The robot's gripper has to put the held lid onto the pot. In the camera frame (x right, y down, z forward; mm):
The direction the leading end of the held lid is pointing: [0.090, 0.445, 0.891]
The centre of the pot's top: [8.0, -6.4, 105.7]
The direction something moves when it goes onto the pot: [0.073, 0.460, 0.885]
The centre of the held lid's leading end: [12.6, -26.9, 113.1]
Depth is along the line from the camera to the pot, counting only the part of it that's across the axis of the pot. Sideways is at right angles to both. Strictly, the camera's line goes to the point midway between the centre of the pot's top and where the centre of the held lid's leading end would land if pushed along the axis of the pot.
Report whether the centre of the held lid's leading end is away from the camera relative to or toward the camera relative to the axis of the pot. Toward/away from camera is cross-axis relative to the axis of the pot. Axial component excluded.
away

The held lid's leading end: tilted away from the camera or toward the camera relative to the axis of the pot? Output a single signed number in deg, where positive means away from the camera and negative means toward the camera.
1.0

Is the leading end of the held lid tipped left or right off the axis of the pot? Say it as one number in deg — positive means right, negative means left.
0.9

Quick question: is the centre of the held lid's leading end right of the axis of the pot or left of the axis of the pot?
right
